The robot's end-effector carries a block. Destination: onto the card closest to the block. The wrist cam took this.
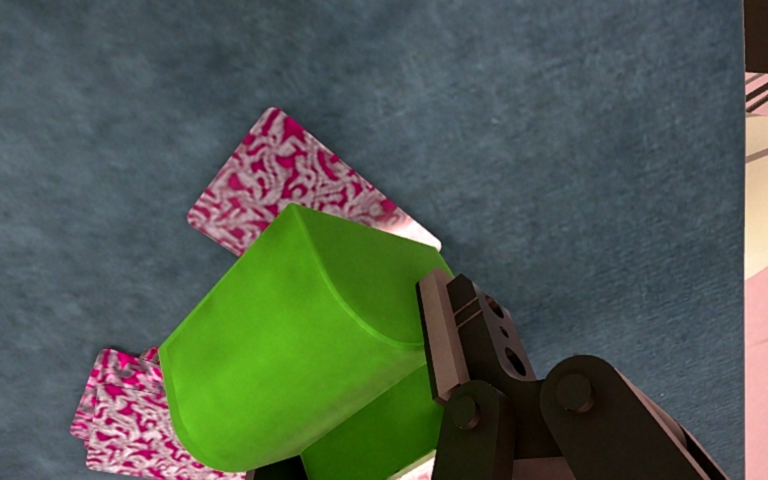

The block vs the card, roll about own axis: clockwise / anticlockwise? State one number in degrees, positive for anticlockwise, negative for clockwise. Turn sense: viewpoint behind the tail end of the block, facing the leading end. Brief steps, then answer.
Across its leading end, its midline runs from x=253, y=345 to x=378, y=227
Matched to the card, that would run from x=250, y=345 to x=381, y=228
So it's rolled about 2° anticlockwise
So: 2

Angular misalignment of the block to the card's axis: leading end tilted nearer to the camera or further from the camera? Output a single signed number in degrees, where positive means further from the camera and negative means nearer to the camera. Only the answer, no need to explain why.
-28

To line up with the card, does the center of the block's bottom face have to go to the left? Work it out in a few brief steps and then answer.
Leading end at x=310, y=292, card at x=319, y=233
Gap along the axis ≈ 45.6 mm
Pushed straight on, it lands at x=317, y=232
Its miss has a component of 2.3 px to the left
Scale that way ≈ 2.53 px/mm
Offset = 2.3 / 2.53 = 0.9 mm
So: no

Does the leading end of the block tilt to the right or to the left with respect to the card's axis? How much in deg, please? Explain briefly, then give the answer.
Leading end at x=310, y=292
50 mm back along its center line: x=381, y=461
If it were straight, that would be at x=294, y=427
The difference has a component of 98.5 px to the right
At about 4.57 px/mm, that's 98.5 / 4.57 = 21.6 mm
Its tail end leans asin(21.6 / 50) = 26° that way, so its leading end points to the left
So: 26° left

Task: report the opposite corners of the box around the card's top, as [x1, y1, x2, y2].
[181, 101, 445, 334]

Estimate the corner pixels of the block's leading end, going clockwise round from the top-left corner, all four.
x=290, y=199, x=436, y=245, x=321, y=343, x=155, y=349

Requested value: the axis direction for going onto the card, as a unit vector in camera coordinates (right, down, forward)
[-0.10, -0.41, 0.91]

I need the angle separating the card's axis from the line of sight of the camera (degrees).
23

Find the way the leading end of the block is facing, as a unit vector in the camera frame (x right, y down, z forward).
[-0.43, -0.76, 0.49]

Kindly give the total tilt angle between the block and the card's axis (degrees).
37
